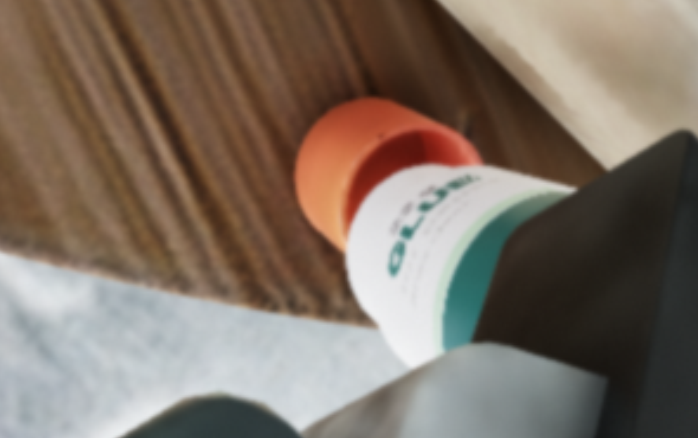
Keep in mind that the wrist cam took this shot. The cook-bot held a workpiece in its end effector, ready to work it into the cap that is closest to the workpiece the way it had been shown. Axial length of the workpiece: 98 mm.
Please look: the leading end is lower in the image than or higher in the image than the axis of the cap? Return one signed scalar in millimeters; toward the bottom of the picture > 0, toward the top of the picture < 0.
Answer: -2.8
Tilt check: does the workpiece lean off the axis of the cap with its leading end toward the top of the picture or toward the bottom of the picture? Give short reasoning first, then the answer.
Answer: Leading end at (430, 252)
20 mm back along its center line: (475, 275)
If it were straight, that would be at (494, 298)
The difference has a component of 24.2 px toward the top of the picture
At about 8.09 px/mm, that's 24.2 / 8.09 = 3.0 mm
Its back end leans asin(3.0 / 20) = 9° that way, so its leading end points toward the bottom of the picture
Answer: down
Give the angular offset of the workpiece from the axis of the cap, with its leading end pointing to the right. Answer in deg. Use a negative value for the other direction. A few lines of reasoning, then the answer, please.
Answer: Leading end at (430, 252)
20 mm back along its center line: (475, 275)
If it were straight, that would be at (494, 298)
The difference has a component of 17.8 px to the left
At about 7.46 px/mm, that's 17.8 / 7.46 = 2.4 mm
Its back end leans asin(2.4 / 20) = 7° that way, so its leading end points to the right
Answer: +7
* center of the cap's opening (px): (416, 204)
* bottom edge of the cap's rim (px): (416, 278)
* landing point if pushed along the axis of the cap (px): (350, 194)
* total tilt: 11°
